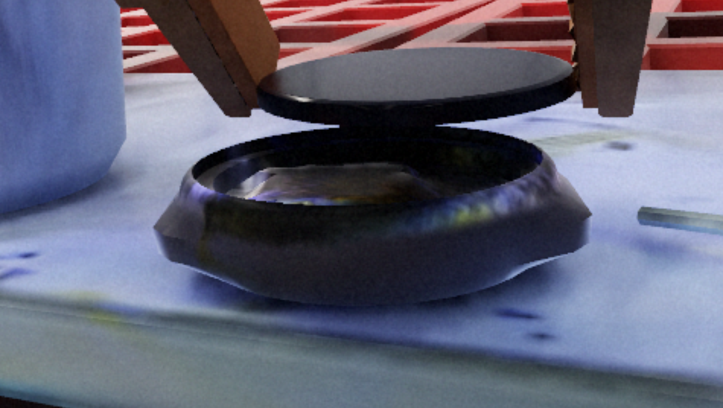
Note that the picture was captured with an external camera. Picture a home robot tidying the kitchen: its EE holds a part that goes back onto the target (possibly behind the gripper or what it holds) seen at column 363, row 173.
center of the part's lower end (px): (411, 91)
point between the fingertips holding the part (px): (417, 75)
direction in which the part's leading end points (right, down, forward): [0.09, 0.98, 0.18]
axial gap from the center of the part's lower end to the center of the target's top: 8.1 mm
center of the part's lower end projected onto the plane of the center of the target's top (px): (414, 146)

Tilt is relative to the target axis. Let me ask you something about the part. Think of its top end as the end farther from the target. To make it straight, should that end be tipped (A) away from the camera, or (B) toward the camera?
A

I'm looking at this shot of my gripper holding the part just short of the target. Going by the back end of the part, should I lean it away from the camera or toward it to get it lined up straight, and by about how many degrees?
Away from the camera, 2°

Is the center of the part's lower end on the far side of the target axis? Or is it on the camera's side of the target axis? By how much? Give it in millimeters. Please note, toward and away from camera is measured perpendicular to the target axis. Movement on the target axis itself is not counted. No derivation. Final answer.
far side, 15.3 mm

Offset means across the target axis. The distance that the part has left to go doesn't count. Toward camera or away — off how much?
15.3 mm away from the camera.

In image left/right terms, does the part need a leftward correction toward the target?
Yes

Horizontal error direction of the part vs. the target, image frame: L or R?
R
